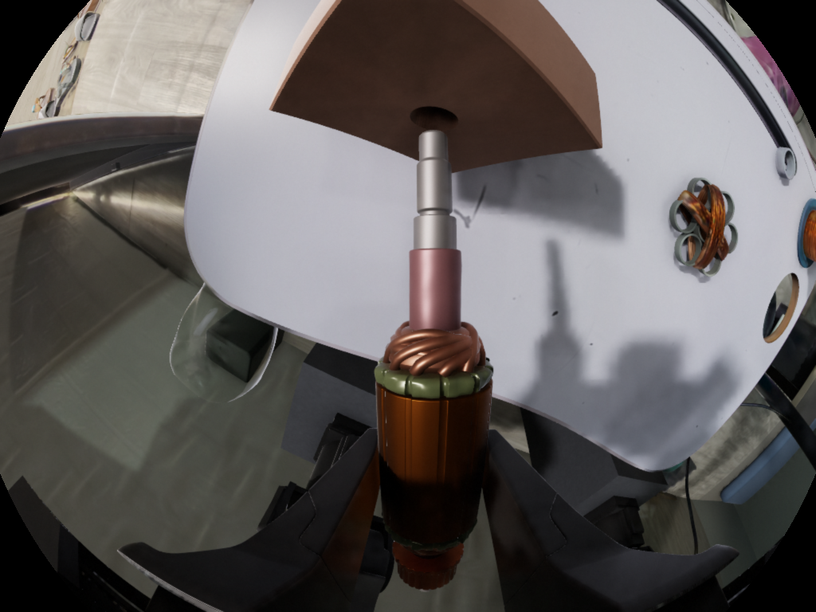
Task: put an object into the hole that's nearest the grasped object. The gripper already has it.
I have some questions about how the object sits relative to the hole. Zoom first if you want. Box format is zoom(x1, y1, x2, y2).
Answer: zoom(300, 50, 530, 280)
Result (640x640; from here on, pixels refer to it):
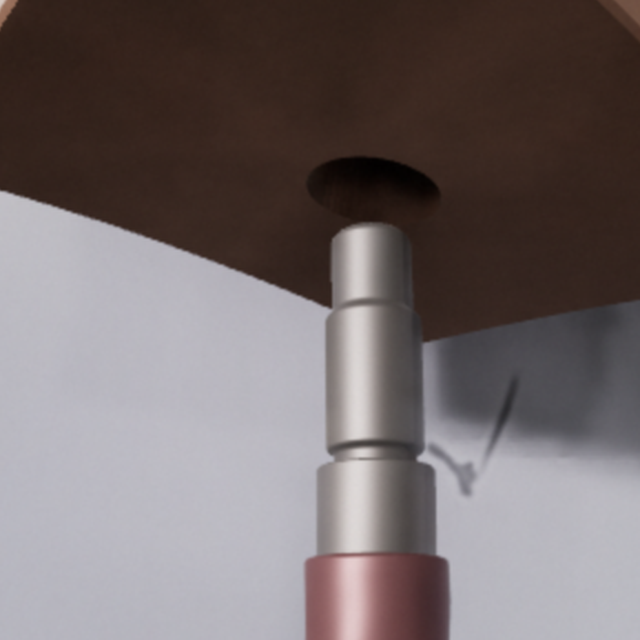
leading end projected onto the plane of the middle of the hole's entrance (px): [380, 171]
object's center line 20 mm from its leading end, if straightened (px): [343, 419]
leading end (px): [370, 235]
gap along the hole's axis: 8.1 mm
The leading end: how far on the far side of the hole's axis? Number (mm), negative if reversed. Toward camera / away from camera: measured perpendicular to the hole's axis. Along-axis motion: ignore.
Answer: -4.7
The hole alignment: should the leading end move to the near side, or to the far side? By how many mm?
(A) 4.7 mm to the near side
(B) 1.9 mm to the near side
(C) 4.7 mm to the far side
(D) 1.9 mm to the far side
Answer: C
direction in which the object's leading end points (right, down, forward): [0.00, -1.00, -0.10]
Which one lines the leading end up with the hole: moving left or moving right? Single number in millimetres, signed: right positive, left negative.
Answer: -0.3
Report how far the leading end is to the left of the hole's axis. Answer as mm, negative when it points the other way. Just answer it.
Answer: -0.3
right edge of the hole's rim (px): [441, 203]
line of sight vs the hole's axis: 59°
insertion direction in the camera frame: [0.15, -0.99, -0.08]
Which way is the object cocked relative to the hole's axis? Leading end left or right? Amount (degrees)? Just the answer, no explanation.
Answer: 9° left
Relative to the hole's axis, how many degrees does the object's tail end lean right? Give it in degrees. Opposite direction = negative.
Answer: 9
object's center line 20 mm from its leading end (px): [374, 422]
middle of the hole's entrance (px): [373, 192]
